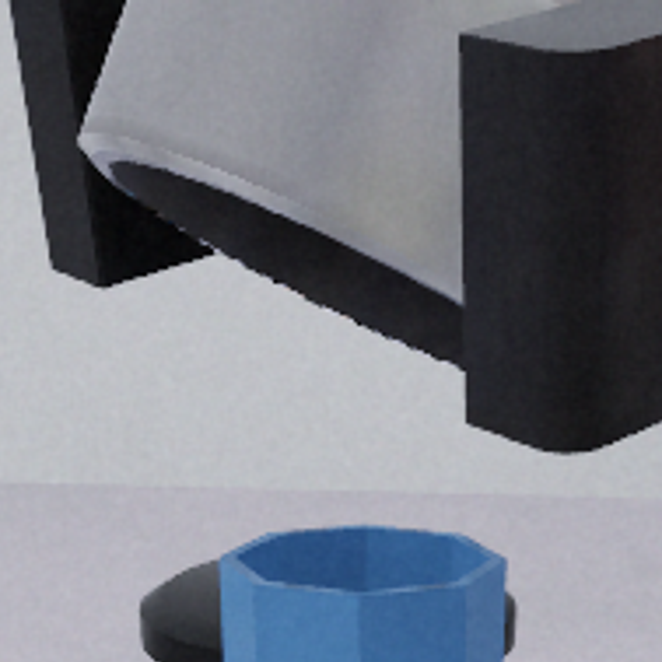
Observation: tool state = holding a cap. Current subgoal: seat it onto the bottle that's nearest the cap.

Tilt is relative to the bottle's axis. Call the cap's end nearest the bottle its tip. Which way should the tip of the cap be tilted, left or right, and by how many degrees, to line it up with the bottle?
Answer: Right, 24 degrees

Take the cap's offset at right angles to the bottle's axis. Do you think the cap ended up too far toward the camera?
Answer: Yes

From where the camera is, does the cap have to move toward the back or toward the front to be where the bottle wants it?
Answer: back

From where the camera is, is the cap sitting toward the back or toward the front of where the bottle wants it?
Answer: front

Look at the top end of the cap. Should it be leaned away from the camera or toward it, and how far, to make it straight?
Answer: Toward the camera, 14 degrees

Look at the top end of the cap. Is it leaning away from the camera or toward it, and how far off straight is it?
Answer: Away from the camera, 14 degrees

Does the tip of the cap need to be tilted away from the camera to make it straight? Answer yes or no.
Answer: yes

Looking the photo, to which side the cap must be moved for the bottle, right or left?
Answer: Right

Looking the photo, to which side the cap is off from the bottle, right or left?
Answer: Left
